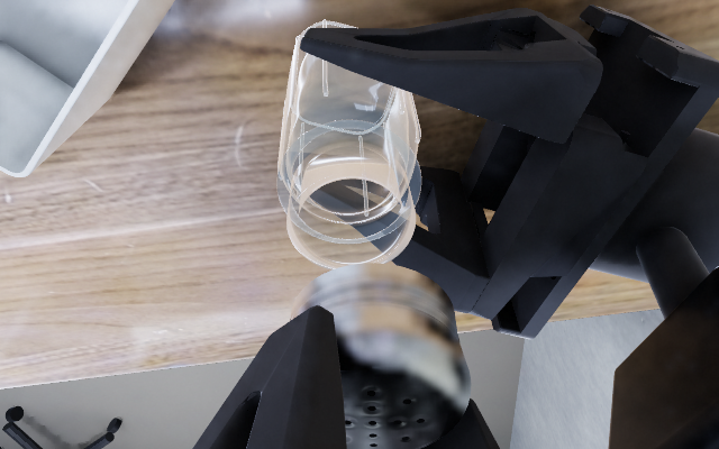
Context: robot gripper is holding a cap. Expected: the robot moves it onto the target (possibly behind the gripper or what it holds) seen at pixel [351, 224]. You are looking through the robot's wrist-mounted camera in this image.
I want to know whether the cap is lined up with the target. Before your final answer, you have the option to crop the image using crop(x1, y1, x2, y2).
crop(190, 69, 570, 449)
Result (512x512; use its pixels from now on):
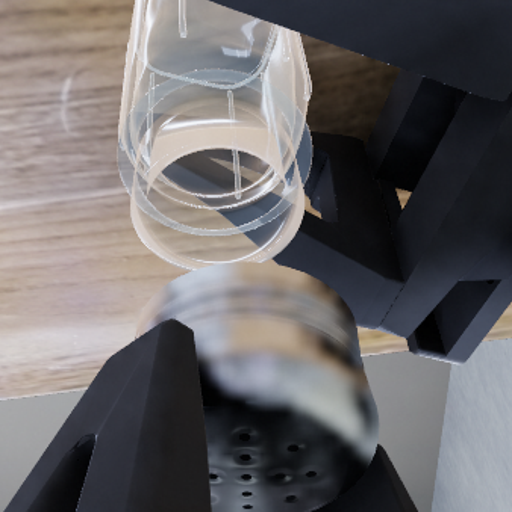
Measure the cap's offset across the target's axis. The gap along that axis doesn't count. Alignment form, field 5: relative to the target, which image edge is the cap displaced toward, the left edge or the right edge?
Right edge
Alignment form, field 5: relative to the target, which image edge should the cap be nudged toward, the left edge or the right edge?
Left edge
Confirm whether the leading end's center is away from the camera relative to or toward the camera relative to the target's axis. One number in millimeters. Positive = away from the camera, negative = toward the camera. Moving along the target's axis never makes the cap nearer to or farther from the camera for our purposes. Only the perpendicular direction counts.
8.7
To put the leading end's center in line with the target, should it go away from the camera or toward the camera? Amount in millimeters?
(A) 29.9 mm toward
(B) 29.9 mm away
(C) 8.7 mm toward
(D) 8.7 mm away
C
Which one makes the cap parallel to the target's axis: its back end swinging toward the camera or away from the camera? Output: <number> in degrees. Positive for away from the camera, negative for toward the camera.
1
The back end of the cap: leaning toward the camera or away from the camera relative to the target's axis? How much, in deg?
1° toward
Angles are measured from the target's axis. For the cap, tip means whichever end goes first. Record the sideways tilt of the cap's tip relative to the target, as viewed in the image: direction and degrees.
Right, 4°
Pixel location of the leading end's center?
[246, 343]
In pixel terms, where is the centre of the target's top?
[218, 210]
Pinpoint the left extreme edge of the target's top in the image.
[130, 216]
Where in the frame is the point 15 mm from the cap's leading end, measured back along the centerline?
[246, 430]
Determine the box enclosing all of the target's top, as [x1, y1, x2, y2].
[130, 135, 304, 273]
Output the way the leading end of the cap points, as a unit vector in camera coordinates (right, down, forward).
[0.02, -0.60, 0.80]
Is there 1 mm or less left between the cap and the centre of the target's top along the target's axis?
No
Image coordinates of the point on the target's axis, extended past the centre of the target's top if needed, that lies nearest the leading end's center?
[223, 304]
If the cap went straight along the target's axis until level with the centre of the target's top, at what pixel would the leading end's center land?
[237, 247]
